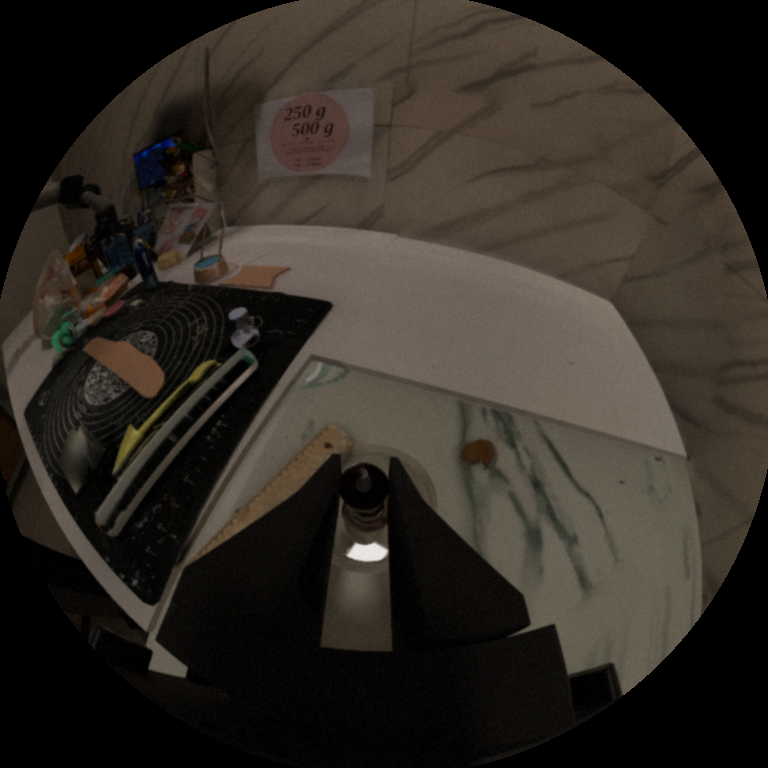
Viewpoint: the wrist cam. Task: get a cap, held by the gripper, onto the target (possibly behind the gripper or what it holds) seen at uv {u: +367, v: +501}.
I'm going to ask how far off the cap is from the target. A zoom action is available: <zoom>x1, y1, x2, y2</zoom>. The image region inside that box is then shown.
<zoom>280, 400, 420, 540</zoom>
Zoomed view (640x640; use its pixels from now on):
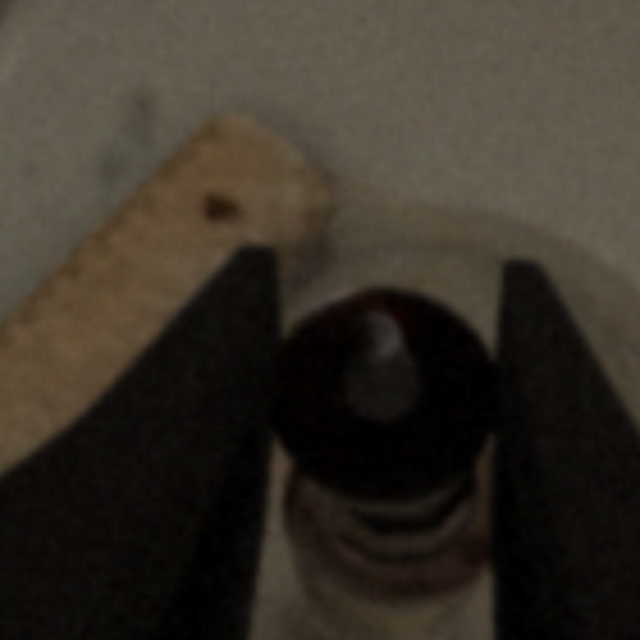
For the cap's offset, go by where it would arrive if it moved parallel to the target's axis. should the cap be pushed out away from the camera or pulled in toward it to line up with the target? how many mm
pulled in toward the camera, 4 mm
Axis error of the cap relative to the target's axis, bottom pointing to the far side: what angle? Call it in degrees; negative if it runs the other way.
11
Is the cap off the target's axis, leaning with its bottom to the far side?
yes
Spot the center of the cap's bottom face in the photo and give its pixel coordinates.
[385, 413]
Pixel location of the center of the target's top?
[401, 463]
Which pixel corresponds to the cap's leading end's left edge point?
[283, 405]
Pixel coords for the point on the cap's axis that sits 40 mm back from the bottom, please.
[374, 340]
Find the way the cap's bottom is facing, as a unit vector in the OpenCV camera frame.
[-0.05, 0.50, 0.87]
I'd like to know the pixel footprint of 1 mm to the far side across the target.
9.3
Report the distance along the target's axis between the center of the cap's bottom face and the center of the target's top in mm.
4 mm
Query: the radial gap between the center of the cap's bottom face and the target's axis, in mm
4 mm
